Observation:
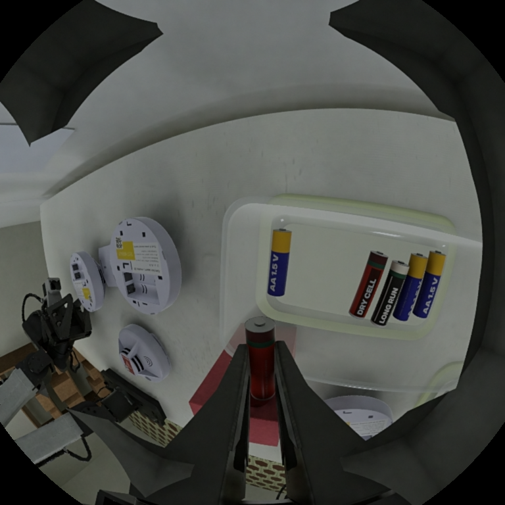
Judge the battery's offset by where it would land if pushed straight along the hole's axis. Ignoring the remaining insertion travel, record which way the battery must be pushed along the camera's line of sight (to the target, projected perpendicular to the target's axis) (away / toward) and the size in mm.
Toward, 3 mm
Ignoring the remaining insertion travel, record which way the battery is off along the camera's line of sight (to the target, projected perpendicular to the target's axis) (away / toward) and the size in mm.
Away, 3 mm
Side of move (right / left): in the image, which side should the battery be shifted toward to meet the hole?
Left
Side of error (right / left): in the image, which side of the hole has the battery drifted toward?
Right
